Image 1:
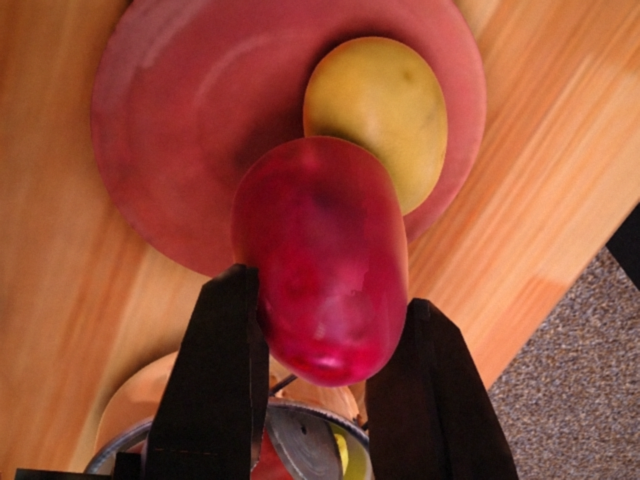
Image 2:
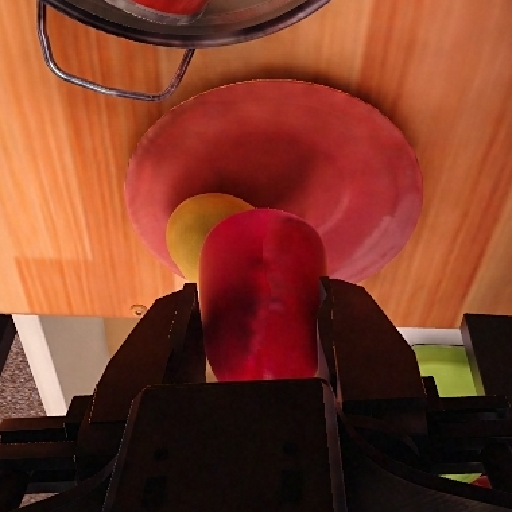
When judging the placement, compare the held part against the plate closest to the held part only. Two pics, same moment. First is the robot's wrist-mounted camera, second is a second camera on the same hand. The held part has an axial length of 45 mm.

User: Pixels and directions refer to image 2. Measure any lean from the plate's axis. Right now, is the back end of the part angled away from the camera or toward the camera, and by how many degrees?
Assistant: Toward the camera, 2 degrees
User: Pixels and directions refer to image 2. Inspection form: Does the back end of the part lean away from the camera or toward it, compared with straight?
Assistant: The back end leans 2° toward the camera.
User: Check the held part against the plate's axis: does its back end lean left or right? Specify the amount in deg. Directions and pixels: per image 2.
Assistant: Right, 1°
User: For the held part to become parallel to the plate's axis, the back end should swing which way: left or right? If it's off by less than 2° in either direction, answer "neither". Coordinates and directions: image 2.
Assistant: neither
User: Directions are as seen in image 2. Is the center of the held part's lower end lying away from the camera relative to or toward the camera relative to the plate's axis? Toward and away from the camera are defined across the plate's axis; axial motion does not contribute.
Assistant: Toward
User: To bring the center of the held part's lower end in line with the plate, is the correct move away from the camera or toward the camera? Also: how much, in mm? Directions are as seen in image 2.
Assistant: Away, 4.4 mm
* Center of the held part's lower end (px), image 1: (310, 213)
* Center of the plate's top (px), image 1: (293, 133)
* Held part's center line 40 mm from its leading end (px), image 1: (332, 344)
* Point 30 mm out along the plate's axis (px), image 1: (309, 200)
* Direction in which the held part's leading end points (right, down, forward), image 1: [-0.11, -0.62, 0.78]
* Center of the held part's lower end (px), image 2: (266, 257)
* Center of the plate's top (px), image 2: (274, 202)
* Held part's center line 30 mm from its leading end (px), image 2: (267, 344)
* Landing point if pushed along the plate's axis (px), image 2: (268, 192)
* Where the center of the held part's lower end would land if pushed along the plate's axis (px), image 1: (295, 150)
